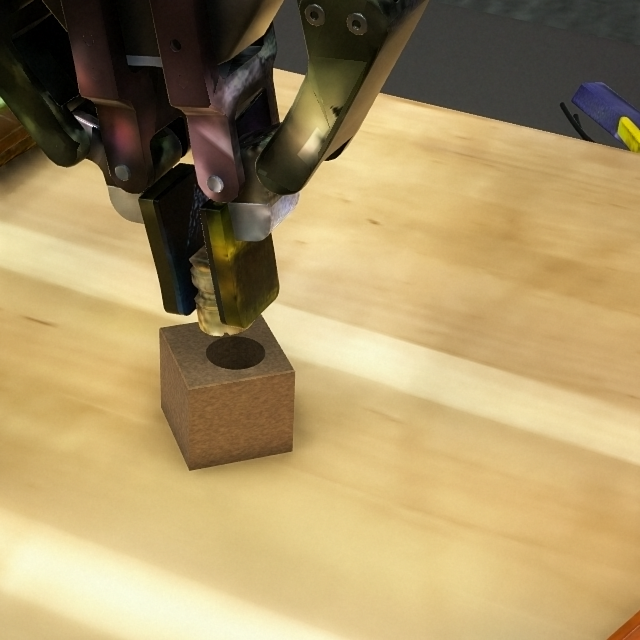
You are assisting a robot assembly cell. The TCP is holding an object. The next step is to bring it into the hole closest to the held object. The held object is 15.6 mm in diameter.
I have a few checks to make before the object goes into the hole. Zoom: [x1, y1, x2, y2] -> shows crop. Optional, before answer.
[150, 300, 280, 430]
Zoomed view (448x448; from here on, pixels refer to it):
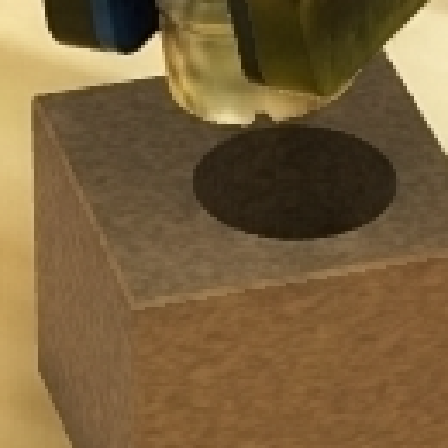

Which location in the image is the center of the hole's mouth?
[295, 181]

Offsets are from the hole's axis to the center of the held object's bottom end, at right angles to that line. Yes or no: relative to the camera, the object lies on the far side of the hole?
No

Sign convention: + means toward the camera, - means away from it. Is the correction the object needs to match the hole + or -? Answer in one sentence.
The correction is -.

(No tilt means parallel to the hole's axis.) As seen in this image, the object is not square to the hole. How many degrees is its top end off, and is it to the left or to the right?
9.0 degrees, to the left

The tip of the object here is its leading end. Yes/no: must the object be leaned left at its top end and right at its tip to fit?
no

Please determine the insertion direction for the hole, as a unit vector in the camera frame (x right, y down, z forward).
[-0.04, 0.84, 0.54]

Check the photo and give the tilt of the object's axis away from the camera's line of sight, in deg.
60.3 deg

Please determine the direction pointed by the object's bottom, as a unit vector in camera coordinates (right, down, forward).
[0.12, 0.86, 0.50]

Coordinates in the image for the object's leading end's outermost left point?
[172, 96]

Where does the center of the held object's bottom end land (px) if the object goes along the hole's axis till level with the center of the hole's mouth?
[266, 212]

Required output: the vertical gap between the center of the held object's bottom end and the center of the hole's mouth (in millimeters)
12.4 mm

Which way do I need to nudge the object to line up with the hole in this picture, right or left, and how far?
Right, 2.3 mm

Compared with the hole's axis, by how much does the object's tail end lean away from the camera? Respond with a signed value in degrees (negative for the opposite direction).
2.9

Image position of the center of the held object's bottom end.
[267, 84]

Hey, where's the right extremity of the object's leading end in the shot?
[363, 71]
